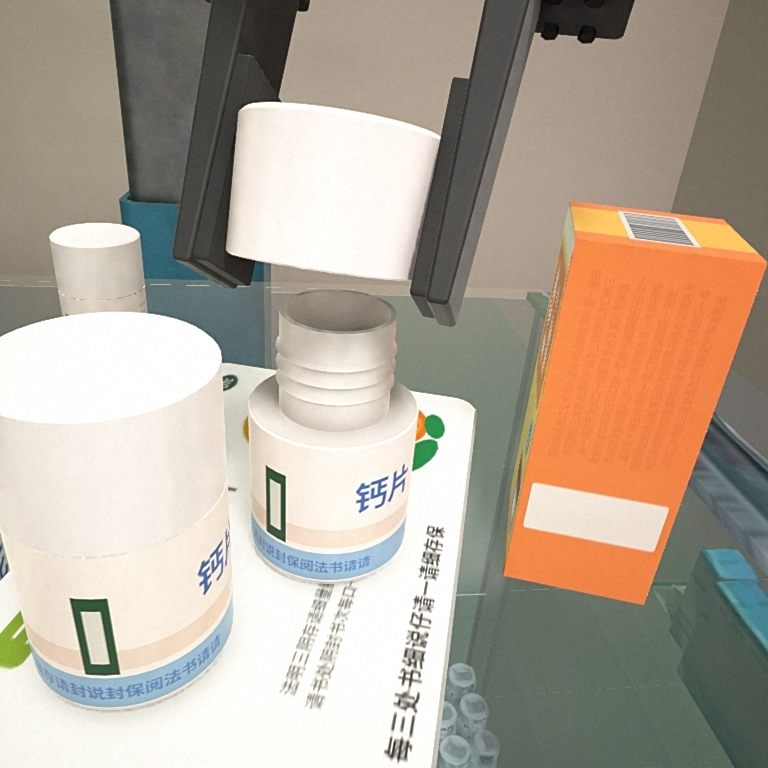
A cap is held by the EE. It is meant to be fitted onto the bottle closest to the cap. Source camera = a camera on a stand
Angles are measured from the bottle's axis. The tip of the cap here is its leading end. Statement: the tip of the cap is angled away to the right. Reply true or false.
false

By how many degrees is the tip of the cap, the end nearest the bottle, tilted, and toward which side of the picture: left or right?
5° to the left

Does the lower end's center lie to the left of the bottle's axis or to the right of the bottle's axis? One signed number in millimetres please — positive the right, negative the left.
-2.6

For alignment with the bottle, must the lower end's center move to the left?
no

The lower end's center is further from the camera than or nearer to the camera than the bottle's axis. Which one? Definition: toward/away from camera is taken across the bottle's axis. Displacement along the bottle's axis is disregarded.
nearer

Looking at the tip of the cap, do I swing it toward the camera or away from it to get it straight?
Away
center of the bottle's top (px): (338, 309)
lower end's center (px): (328, 265)
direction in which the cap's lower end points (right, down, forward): [-0.15, 0.96, 0.22]
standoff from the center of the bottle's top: 12.5 mm
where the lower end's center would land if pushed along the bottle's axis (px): (325, 322)
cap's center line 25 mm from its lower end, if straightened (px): (332, 134)
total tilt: 16°
